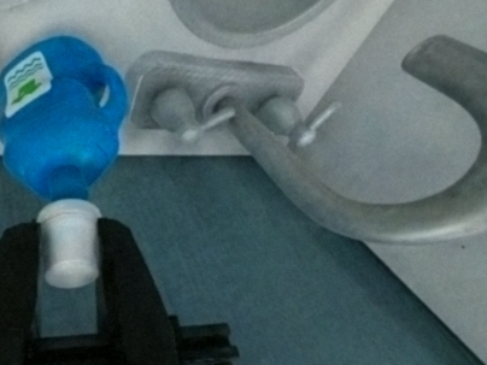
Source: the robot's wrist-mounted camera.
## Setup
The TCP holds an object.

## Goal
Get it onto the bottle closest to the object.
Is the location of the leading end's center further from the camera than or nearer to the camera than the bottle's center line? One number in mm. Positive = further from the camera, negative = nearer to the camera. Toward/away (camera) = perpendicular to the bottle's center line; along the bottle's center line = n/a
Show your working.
Leading end at (69, 218), bottle at (70, 198)
Gap along the axis ≈ 8.1 mm
Pushed straight on, it lands at (66, 202)
Its miss has a component of 3.7 px further from the camera
Scale that way ≈ 1.58 px/mm
Offset = 3.7 / 1.58 = 2.3 mm
Answer: 2.3
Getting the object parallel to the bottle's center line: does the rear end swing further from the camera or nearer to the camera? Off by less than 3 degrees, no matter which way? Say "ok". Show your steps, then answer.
If it were straight, the object would be seen about 53° from end-on
It's seen about 53° from end-on
Its rear end leans 53 - 53 = 0°
Answer: ok
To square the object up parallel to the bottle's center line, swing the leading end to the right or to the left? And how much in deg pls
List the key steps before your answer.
Leading end at (69, 218)
20 mm back along its center line: (71, 265)
If it were straight, that would be at (77, 264)
The difference has a component of 6.3 px to the left
At about 2.92 px/mm, that's 6.3 / 2.92 = 2.2 mm
Its rear end leans asin(2.2 / 20) = 6° that way, so its leading end points to the right
Answer: Left, 6 degrees
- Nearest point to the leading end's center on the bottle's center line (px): (73, 213)
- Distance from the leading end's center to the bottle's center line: 2.9 mm
